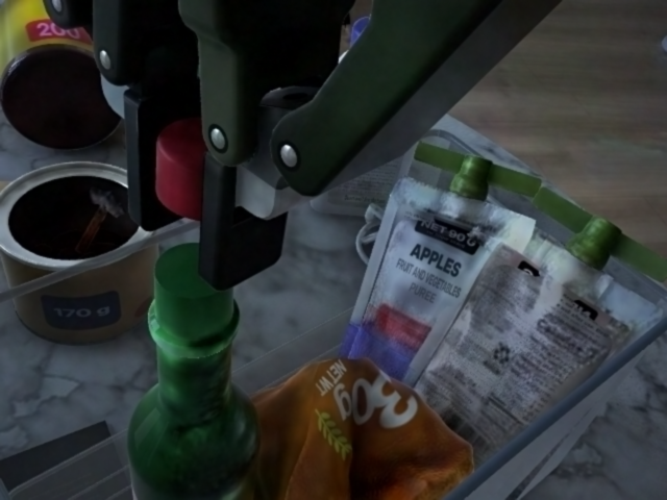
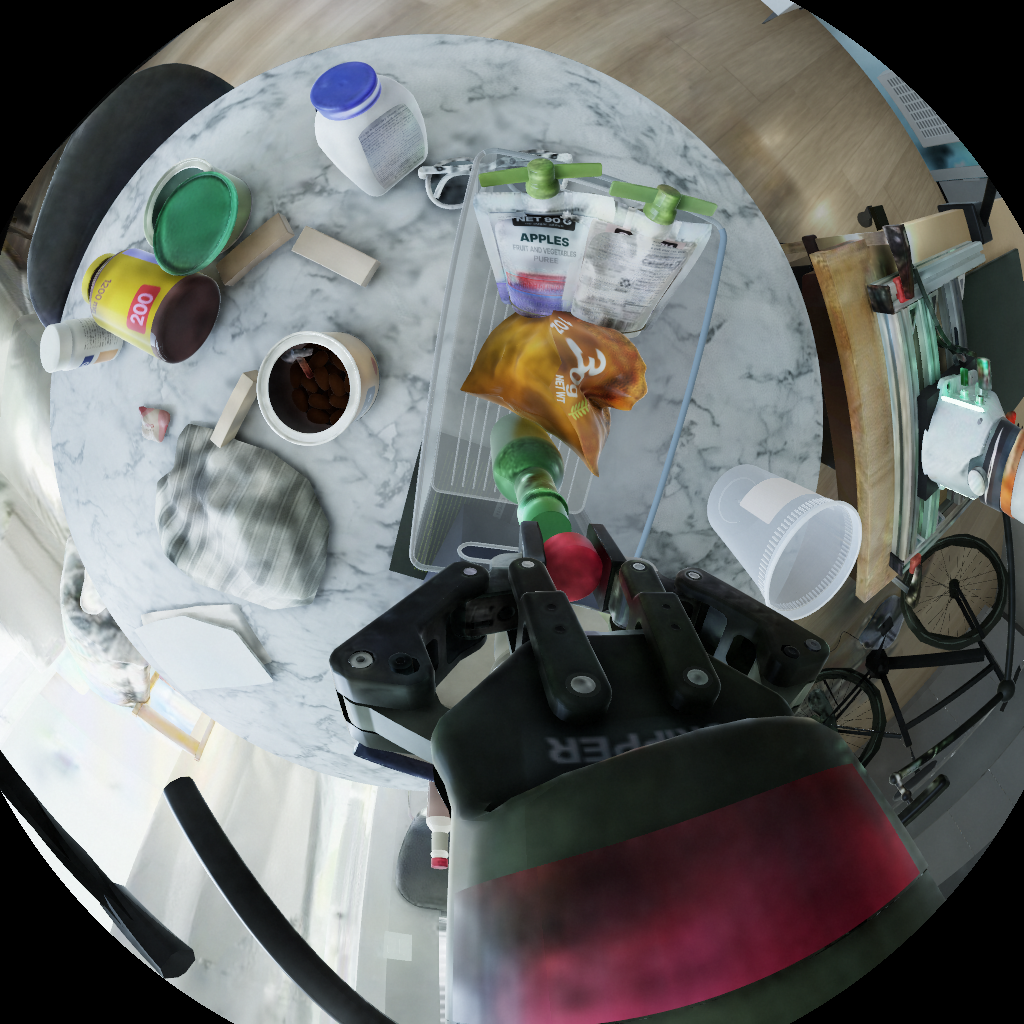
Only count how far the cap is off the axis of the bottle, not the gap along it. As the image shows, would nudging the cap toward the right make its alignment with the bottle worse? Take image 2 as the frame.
Yes
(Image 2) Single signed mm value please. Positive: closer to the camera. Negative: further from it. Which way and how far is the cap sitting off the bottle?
0.9
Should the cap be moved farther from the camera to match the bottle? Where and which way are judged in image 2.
Yes
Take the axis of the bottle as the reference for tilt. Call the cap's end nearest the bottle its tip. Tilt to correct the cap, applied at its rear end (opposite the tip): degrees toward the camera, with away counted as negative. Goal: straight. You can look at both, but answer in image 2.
-4°
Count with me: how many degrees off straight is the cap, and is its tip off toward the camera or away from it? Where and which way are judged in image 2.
4 degrees, away from the camera.
